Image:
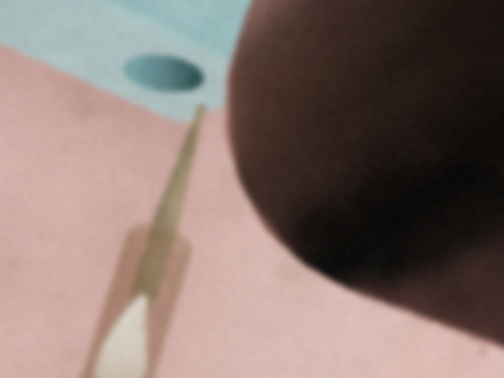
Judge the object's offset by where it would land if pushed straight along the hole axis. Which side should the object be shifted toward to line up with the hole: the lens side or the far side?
the far side

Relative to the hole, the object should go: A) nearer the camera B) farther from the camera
B

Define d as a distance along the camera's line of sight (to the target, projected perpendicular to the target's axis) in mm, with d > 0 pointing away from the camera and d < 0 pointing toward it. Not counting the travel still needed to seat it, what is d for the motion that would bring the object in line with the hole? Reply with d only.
2.2

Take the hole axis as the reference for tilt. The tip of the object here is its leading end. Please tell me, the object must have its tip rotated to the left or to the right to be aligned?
To the left.

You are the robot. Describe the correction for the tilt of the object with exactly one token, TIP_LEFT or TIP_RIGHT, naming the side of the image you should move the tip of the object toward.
TIP_LEFT

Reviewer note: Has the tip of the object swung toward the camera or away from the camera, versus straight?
The tip has swung 4° away from the camera.

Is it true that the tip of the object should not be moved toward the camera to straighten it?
No

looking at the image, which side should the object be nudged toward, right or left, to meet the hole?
left
